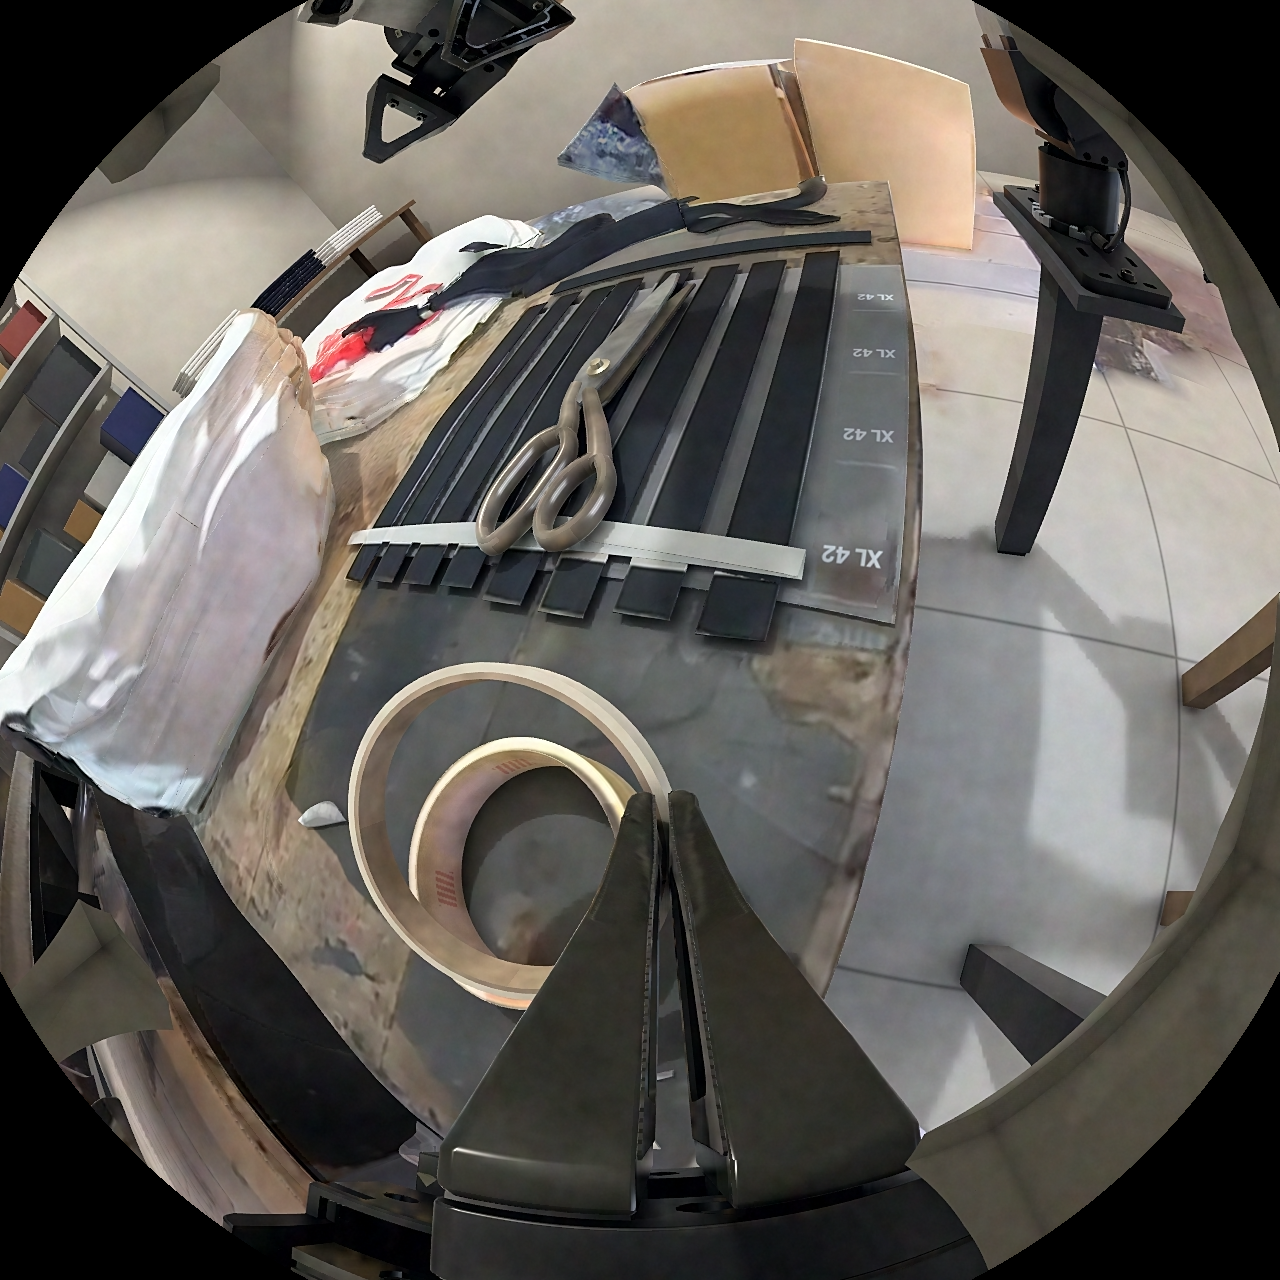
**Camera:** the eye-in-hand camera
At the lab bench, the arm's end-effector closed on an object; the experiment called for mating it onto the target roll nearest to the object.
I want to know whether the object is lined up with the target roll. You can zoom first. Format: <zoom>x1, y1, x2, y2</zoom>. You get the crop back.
<zoom>160, 490, 950, 1280</zoom>
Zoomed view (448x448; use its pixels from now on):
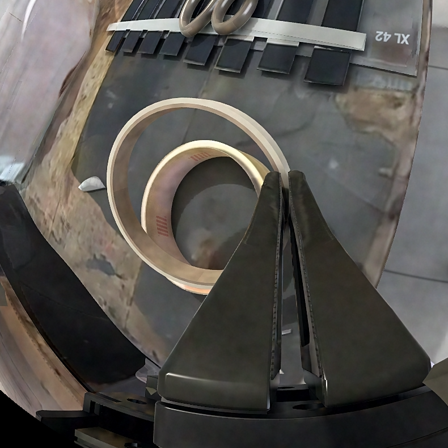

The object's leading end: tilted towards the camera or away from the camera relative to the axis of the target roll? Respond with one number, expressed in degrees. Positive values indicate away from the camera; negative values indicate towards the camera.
14

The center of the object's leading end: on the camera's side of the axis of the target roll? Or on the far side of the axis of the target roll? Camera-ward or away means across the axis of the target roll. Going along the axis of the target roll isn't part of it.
Camera's side

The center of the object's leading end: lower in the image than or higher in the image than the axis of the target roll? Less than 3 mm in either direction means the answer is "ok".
Higher

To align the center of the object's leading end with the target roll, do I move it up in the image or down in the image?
Down

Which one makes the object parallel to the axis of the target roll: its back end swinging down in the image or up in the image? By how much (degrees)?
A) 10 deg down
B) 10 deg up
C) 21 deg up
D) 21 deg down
C

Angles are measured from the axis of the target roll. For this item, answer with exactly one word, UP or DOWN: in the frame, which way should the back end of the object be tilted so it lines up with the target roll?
UP
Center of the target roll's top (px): [194, 217]
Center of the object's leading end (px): [197, 195]
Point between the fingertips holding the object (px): [284, 181]
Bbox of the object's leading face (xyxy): [121, 99, 294, 276]
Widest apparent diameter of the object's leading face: 187 px
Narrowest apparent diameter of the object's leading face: 162 px
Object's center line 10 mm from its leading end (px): [188, 201]
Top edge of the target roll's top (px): [200, 139]
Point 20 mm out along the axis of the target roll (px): [170, 215]
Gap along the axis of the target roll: 25.3 mm
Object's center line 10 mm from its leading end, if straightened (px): [183, 192]
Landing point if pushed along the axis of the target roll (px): [227, 199]
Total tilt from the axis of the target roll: 25 deg
